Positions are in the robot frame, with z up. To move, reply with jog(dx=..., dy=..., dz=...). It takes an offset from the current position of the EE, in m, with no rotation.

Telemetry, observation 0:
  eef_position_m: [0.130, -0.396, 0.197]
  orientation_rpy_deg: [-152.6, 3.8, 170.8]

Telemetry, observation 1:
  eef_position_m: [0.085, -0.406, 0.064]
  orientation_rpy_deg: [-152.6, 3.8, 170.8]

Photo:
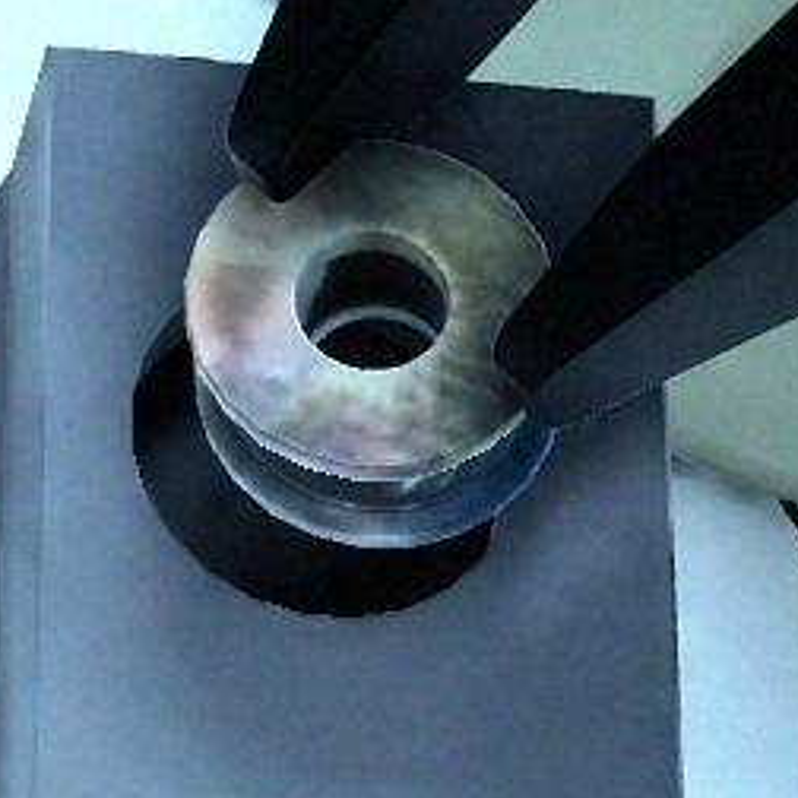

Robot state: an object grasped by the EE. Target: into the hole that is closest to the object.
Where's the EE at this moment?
[0.085, -0.406, 0.064]
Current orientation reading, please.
[-152.6, 3.8, 170.8]
